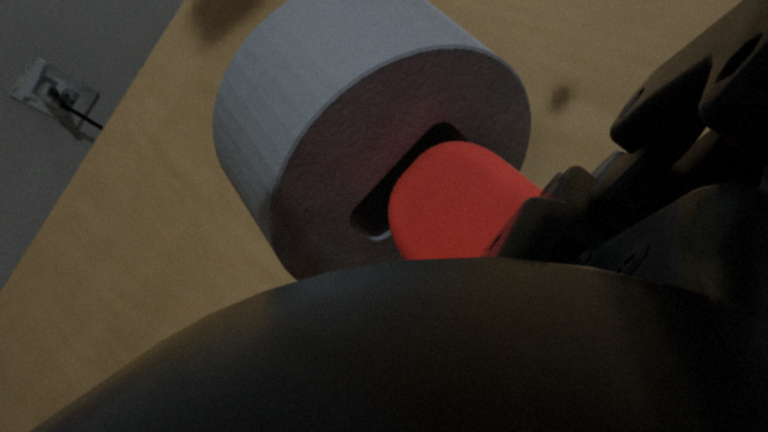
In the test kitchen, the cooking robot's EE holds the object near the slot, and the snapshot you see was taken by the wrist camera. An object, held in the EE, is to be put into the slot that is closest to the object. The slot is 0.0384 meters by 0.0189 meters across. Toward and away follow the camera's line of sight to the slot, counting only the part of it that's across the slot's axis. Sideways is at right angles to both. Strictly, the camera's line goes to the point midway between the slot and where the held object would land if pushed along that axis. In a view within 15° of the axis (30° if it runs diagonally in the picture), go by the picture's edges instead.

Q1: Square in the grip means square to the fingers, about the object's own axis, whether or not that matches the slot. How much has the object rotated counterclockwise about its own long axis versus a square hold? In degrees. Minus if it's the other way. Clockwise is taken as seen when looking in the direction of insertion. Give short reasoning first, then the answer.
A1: Across its leading end, its midline runs from (399, 199) to (445, 149)
Square in the fingers, that would run from (401, 201) to (443, 148)
So it's rolled about 8° clockwise
Answer: -8

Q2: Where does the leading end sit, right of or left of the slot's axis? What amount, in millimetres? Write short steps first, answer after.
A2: Leading end at (422, 175), slot at (409, 183)
Gap along the axis ≈ 0.5 mm
Pushed straight in, it lands at (421, 174)
Its miss has a component of 14.8 px right
Scale that way ≈ 3.71 px/mm
Offset = 14.8 / 3.71 = 4.0 mm
Answer: right, 4.0 mm

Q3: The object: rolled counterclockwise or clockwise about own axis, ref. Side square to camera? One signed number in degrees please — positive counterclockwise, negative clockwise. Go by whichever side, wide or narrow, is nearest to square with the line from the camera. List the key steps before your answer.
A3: Across its leading end, its midline runs from (399, 199) to (445, 149)
Square to the camera, that would run from (397, 198) to (447, 151)
So it's rolled about 6° counterclockwise
Answer: 6

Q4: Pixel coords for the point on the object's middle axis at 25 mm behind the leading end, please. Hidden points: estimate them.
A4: (474, 231)

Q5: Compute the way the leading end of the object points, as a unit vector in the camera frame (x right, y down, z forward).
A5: [-0.49, -0.59, 0.64]
